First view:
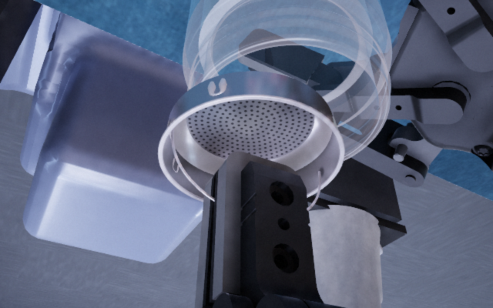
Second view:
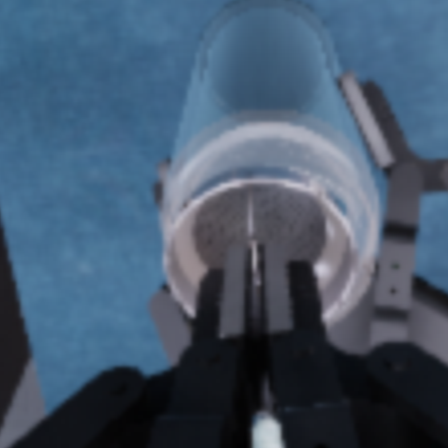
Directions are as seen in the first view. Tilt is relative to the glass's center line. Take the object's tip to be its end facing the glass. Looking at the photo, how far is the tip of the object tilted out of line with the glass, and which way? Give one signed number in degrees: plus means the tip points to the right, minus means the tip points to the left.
-2°
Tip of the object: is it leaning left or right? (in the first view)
Left.
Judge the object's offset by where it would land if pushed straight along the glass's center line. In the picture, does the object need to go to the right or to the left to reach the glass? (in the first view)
It needs to go to the right.
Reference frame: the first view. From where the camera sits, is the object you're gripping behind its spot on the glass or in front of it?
In front
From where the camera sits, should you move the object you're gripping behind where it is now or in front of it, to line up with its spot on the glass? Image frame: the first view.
Behind
